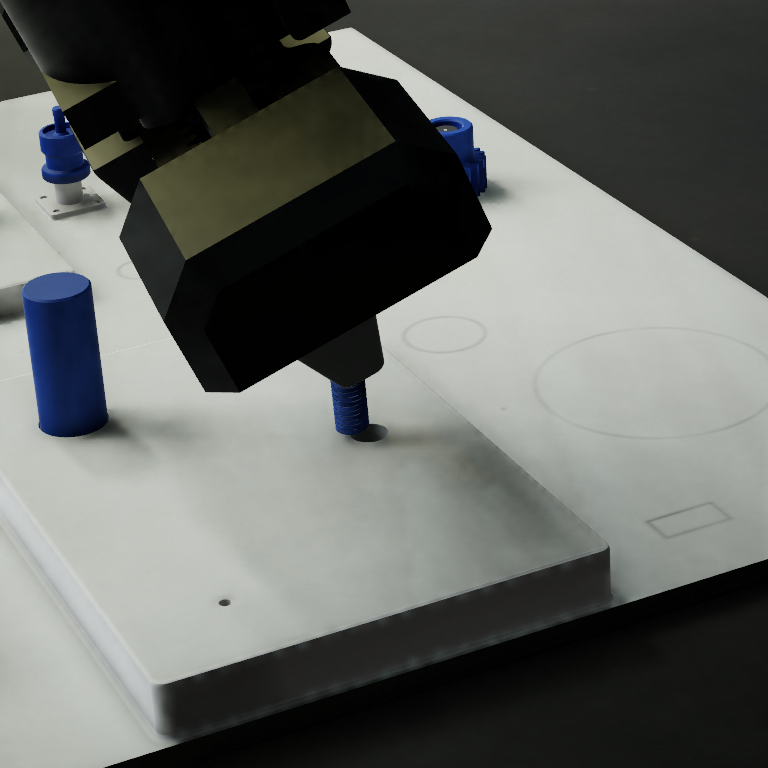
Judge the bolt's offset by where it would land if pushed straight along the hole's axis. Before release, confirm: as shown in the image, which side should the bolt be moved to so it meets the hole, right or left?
Right

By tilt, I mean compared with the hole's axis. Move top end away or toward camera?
away
